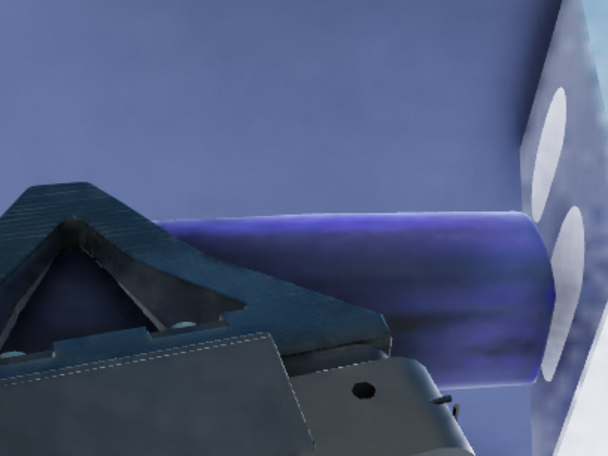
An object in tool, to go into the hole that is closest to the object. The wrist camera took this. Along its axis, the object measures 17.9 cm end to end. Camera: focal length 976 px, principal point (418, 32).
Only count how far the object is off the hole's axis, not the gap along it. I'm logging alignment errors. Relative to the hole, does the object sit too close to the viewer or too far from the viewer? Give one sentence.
It sits too far from the viewer.

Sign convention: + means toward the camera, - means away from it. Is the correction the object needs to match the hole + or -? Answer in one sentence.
The correction is +.

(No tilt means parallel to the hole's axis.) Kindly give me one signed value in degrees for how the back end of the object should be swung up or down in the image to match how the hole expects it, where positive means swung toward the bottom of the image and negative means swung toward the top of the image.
-13°

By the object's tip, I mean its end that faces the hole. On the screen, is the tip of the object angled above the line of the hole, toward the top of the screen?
Yes

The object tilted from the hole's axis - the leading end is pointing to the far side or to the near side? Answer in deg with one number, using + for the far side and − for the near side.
11

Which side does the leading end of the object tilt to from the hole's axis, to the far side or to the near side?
far side

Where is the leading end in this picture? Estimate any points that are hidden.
(527, 295)

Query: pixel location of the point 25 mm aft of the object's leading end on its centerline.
(408, 300)

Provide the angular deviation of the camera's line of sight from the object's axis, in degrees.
70

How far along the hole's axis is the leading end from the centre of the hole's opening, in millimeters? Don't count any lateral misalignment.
6.2 mm

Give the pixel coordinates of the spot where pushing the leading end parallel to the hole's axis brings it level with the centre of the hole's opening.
(556, 302)
